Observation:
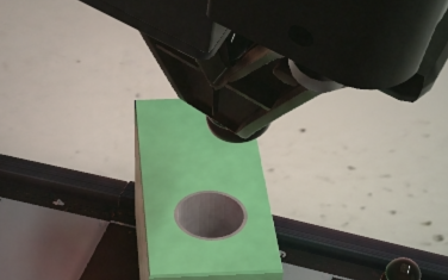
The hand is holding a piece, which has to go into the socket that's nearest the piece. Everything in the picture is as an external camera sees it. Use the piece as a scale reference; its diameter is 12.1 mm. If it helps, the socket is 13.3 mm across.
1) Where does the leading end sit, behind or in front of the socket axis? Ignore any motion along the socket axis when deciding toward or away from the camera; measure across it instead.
In front
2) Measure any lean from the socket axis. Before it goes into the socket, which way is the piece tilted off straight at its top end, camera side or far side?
Camera side
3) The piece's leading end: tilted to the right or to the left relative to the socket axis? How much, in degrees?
Right, 9°
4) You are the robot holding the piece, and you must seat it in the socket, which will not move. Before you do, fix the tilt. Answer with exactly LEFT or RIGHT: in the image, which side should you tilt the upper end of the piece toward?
RIGHT
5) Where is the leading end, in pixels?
(240, 118)
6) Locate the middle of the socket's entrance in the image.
(210, 214)
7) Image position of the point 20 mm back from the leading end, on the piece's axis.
(226, 42)
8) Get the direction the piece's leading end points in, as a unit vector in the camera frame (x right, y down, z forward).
[0.15, 0.57, 0.80]
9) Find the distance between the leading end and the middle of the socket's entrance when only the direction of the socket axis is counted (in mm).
26.9 mm
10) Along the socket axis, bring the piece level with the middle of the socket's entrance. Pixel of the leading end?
(232, 226)
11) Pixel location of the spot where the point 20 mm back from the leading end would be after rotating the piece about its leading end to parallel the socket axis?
(246, 26)
